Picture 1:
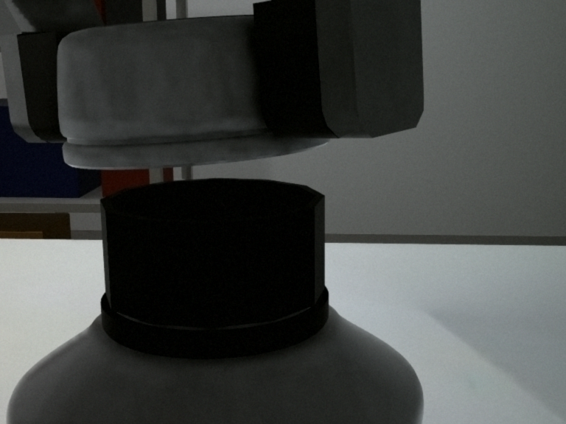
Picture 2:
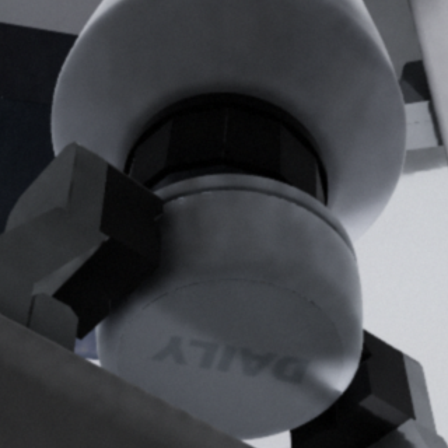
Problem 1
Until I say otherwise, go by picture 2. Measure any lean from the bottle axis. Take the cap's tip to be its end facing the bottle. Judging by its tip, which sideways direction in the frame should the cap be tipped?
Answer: Right
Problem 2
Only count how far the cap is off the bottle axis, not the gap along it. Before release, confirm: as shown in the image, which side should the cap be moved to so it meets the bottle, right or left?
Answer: Left
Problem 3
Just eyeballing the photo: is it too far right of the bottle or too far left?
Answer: It's too far right.
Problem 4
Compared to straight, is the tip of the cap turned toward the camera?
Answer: Yes
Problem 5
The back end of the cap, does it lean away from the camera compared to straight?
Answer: Yes
